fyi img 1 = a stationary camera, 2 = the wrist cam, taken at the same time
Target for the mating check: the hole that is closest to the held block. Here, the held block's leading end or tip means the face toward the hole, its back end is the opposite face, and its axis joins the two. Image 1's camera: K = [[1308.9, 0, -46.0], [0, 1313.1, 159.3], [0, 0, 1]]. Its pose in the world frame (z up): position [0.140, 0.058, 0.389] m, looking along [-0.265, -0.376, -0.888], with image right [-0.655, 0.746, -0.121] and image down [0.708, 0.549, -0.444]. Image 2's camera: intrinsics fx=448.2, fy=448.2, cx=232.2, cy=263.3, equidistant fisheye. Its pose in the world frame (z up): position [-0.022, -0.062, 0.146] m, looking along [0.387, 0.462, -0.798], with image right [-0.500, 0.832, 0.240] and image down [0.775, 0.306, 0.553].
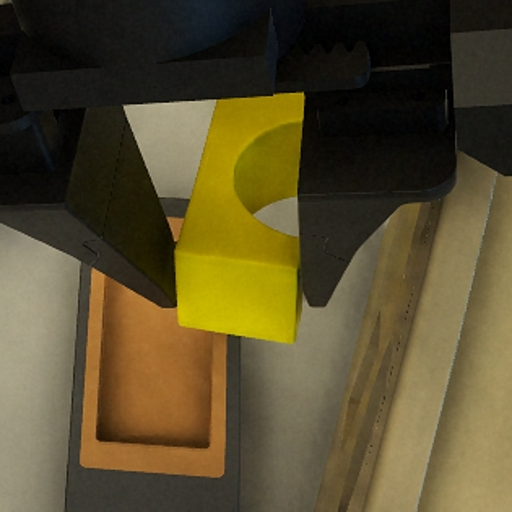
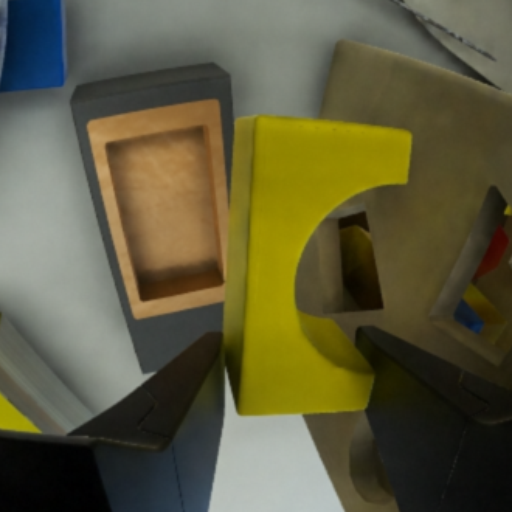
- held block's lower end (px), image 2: x=286, y=244
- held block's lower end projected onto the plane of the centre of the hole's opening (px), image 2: x=240, y=174
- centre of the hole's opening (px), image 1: x=156, y=339
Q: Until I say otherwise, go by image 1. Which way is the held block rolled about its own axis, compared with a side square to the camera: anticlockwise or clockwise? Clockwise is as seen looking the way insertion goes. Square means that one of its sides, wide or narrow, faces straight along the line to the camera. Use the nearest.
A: clockwise
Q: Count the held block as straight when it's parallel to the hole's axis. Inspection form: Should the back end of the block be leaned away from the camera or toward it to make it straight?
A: The back end should be leaned 16.4° toward the camera.
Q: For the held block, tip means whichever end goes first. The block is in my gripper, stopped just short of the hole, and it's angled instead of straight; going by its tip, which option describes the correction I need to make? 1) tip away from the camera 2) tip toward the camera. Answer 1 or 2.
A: 1
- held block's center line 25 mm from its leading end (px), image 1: x=255, y=182
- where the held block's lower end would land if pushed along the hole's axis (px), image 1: x=244, y=303
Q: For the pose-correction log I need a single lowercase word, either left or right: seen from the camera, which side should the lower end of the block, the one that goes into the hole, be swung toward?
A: left
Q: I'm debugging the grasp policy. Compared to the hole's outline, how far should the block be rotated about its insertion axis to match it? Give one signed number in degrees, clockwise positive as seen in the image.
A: -10.5°
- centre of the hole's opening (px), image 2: x=170, y=221
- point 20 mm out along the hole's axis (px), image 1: x=157, y=316
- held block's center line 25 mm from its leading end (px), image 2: x=314, y=278
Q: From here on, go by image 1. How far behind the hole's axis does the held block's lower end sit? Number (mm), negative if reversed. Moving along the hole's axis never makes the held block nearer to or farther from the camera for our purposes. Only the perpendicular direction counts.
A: 15.1
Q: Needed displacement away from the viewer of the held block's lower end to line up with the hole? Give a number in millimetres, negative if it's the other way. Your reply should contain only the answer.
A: -15.1
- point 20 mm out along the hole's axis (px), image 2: x=178, y=253
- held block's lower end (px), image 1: x=257, y=246
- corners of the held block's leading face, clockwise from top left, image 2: x=234, y=116, x=355, y=127, x=327, y=350, x=220, y=352
